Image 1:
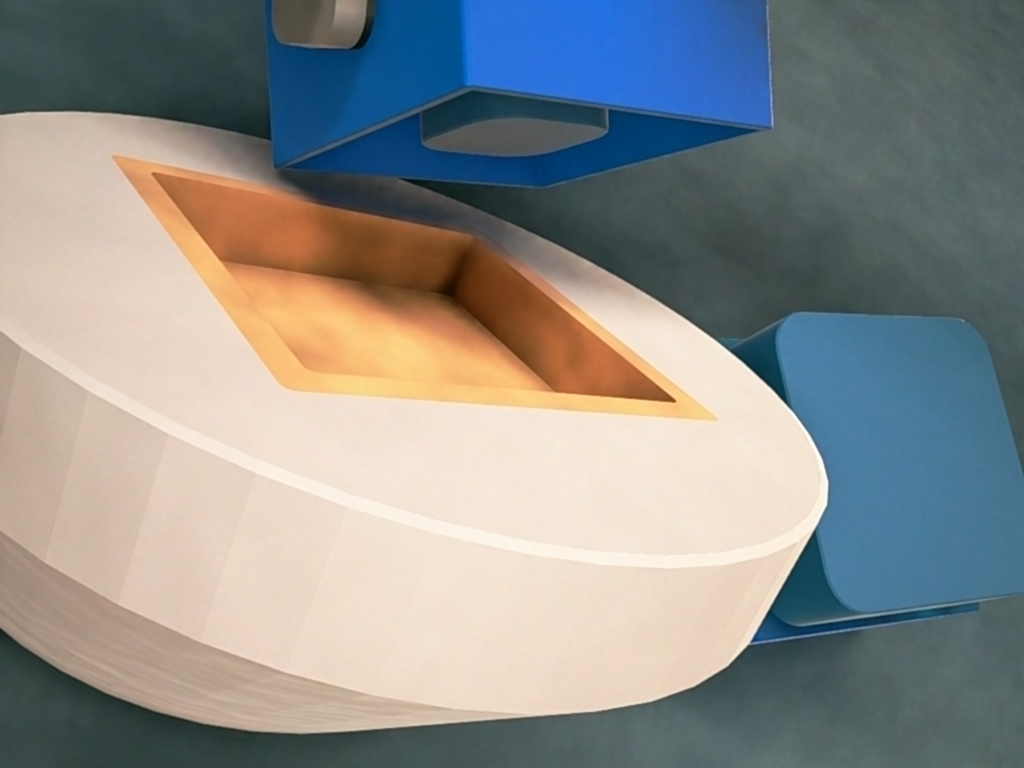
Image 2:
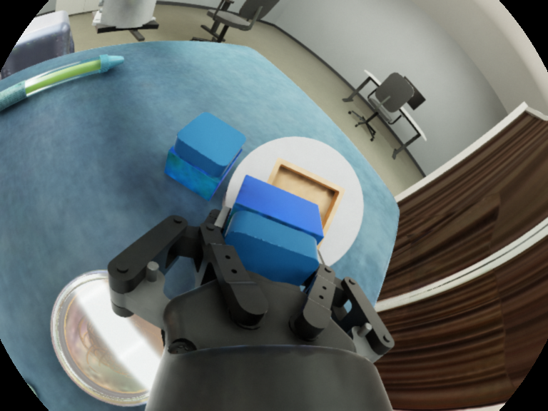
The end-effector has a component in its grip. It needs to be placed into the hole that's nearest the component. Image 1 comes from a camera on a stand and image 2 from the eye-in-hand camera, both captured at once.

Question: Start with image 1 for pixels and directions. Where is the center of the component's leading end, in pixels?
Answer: [514, 149]

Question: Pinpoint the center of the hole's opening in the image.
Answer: [411, 285]

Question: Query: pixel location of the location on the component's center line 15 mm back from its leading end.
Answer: [510, 62]

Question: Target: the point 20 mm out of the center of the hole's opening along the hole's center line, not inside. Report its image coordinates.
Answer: [456, 163]

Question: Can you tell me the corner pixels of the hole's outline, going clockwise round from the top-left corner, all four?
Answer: [148, 170], [473, 235], [680, 403], [306, 371]

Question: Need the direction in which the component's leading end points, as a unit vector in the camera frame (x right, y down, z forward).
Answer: [0.05, 1.00, 0.02]

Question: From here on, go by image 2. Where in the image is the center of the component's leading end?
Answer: [267, 218]

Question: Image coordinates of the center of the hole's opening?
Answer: [297, 208]

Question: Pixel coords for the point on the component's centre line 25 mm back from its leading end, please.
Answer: [264, 239]

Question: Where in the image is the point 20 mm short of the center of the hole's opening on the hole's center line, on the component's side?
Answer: [301, 210]

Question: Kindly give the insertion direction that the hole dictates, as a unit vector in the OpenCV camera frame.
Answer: [-0.04, -0.06, 1.00]

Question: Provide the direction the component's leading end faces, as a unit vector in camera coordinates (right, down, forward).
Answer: [0.06, -0.57, 0.82]

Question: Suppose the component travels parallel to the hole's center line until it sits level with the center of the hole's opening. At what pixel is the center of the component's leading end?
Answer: [267, 216]

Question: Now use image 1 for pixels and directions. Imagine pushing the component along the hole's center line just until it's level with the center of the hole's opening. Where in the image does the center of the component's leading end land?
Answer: [472, 258]

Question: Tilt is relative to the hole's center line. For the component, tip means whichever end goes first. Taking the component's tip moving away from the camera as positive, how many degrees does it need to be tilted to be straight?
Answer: 21.7°

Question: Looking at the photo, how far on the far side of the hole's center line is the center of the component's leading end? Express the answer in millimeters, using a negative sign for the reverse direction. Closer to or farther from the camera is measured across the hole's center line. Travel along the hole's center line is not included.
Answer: 28.4

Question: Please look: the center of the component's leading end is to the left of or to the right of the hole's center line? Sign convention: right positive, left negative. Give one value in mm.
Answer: 7.9

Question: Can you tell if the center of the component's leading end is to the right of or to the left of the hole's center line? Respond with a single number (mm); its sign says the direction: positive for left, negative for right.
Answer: -7.9
